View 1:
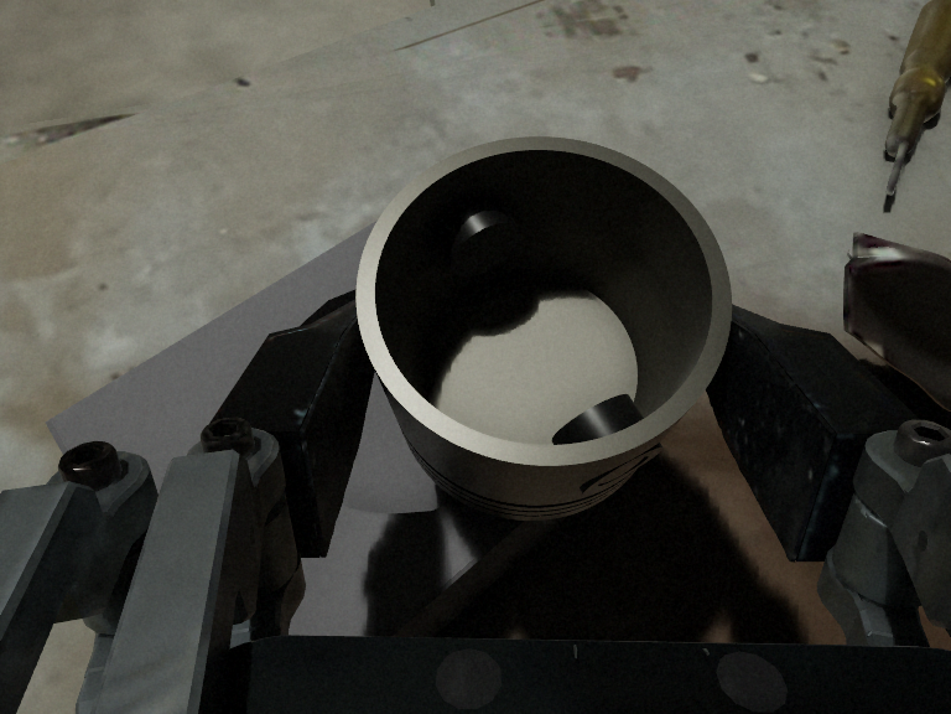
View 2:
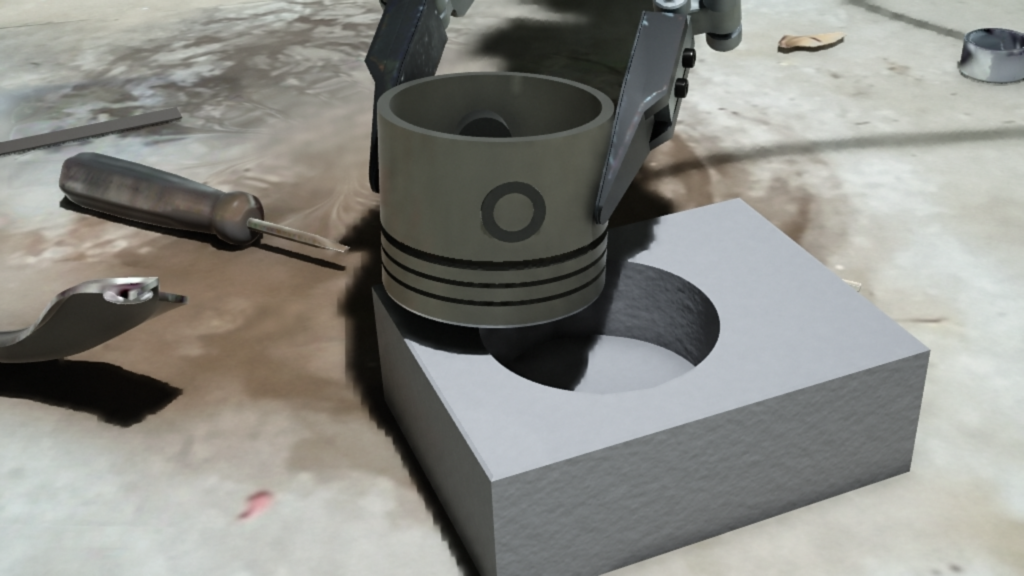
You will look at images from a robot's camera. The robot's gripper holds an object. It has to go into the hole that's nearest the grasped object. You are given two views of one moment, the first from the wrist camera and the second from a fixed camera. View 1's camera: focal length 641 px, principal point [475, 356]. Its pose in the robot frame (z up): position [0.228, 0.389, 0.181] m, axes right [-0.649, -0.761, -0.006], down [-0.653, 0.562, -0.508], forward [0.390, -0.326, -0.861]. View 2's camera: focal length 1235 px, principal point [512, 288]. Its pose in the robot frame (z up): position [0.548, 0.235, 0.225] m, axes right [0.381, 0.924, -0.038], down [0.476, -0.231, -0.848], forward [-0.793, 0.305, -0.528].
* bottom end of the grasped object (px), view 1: [526, 389]
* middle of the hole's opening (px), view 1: [399, 385]
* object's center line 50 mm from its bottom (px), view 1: [541, 282]
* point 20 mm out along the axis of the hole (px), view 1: [389, 342]
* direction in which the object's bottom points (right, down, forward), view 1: [0.02, 0.40, 0.92]
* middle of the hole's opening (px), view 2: [598, 320]
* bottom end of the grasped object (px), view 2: [493, 278]
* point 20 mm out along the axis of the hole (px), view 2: [598, 256]
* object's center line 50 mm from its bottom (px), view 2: [495, 103]
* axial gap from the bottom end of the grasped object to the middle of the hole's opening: 5.9 mm
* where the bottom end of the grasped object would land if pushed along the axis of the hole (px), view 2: [494, 296]
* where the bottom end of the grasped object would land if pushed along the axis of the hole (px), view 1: [525, 400]

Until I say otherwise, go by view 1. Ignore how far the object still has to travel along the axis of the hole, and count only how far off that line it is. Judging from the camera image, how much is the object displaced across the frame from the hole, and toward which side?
30.7 mm toward the right

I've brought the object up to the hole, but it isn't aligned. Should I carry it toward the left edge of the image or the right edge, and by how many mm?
The left edge, 30.7 mm

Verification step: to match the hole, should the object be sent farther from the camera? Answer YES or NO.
YES

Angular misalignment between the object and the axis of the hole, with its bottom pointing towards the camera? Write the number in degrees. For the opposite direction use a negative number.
-7

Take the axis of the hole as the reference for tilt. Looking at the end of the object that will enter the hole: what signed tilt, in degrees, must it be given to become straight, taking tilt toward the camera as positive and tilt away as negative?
7°

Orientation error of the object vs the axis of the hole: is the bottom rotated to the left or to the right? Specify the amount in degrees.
right, 1 degree

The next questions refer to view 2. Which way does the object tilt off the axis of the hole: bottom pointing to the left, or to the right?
left

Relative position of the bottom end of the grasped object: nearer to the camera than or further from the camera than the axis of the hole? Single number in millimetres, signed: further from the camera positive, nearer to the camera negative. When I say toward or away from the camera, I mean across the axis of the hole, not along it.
13.5

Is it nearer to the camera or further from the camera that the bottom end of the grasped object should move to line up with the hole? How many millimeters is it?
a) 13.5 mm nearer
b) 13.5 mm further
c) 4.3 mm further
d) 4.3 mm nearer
a
